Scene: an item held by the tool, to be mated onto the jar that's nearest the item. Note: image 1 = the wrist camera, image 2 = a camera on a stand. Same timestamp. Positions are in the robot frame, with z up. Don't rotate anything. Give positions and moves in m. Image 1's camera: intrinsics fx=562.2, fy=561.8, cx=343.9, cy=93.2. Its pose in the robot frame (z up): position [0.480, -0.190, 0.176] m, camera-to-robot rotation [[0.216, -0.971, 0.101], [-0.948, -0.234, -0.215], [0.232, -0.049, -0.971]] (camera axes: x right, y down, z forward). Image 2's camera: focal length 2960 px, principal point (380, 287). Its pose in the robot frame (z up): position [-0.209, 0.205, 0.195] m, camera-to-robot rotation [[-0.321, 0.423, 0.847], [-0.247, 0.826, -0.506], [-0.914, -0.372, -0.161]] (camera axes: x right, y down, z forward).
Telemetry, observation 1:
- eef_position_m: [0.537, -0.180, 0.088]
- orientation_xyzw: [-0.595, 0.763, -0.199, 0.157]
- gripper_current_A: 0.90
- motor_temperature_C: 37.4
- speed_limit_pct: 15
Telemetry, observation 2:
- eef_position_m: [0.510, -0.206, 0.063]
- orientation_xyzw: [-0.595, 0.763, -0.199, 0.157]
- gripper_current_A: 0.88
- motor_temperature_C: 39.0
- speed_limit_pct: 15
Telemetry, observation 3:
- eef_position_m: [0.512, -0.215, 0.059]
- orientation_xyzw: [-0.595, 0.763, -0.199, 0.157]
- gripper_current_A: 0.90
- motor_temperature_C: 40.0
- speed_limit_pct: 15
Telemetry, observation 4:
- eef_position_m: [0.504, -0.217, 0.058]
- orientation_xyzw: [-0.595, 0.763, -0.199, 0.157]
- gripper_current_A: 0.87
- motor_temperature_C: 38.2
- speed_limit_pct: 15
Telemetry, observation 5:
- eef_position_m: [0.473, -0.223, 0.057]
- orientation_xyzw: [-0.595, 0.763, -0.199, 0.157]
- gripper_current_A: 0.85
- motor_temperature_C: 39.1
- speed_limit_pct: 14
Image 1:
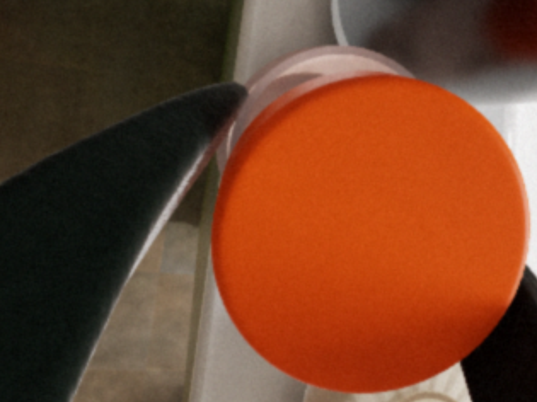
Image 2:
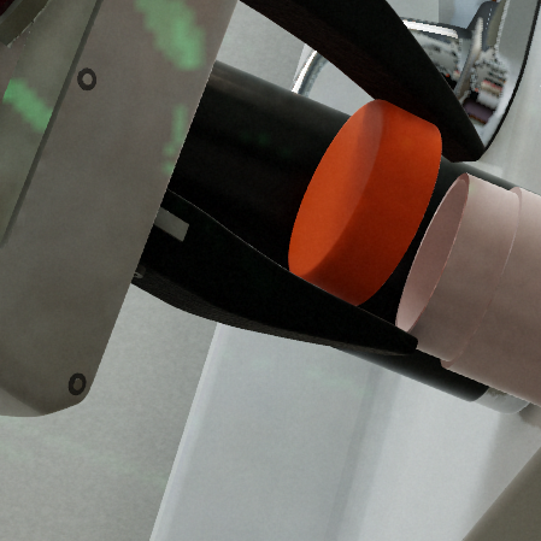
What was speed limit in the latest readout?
14%
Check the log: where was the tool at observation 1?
[0.537, -0.180, 0.088]
